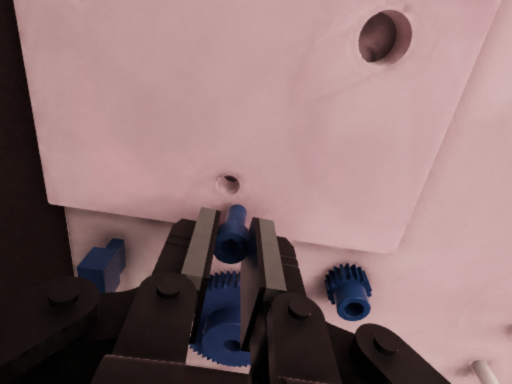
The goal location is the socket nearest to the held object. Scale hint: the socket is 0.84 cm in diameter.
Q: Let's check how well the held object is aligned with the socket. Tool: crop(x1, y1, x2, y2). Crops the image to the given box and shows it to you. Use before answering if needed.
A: crop(180, 170, 290, 280)
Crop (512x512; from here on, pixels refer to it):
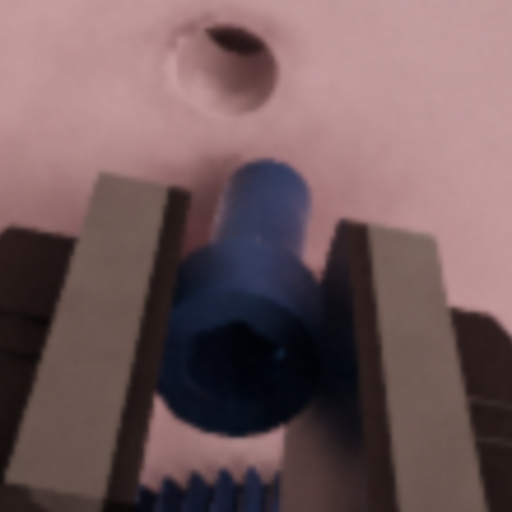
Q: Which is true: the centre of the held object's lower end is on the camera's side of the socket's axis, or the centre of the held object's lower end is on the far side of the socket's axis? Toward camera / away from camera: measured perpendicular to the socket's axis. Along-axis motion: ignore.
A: Far side
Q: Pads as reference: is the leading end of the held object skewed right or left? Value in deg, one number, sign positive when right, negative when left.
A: 4
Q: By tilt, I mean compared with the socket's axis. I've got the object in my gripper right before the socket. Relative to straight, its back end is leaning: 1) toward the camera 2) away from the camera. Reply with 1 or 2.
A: 1
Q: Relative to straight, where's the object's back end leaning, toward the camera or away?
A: It's leaning toward the camera.
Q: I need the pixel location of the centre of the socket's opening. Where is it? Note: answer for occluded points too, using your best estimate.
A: (226, 72)
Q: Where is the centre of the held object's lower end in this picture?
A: (267, 198)
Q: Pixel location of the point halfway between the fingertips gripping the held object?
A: (236, 364)
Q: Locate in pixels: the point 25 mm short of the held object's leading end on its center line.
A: (235, 353)
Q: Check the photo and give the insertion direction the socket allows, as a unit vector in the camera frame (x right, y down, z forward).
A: [0.06, -0.45, 0.89]
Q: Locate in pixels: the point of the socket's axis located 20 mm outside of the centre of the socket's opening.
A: (190, 190)
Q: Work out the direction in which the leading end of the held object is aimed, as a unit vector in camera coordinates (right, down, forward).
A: [0.04, -0.38, 0.92]
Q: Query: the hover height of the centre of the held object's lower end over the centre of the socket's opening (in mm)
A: 3.3 mm
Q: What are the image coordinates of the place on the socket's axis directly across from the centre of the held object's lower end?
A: (221, 89)
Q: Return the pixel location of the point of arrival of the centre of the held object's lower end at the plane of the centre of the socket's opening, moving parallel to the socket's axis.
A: (271, 179)
